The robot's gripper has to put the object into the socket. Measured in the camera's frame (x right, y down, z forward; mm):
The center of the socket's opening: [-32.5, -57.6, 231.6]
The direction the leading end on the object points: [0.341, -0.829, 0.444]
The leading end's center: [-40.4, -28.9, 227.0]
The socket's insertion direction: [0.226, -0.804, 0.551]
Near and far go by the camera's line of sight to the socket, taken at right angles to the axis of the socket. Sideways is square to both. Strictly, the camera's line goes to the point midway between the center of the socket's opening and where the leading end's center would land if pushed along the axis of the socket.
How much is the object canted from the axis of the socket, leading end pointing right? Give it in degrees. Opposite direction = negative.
4

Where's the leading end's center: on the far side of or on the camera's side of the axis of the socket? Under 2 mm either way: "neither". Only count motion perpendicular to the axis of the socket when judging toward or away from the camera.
far side

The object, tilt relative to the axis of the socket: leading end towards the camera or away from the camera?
towards
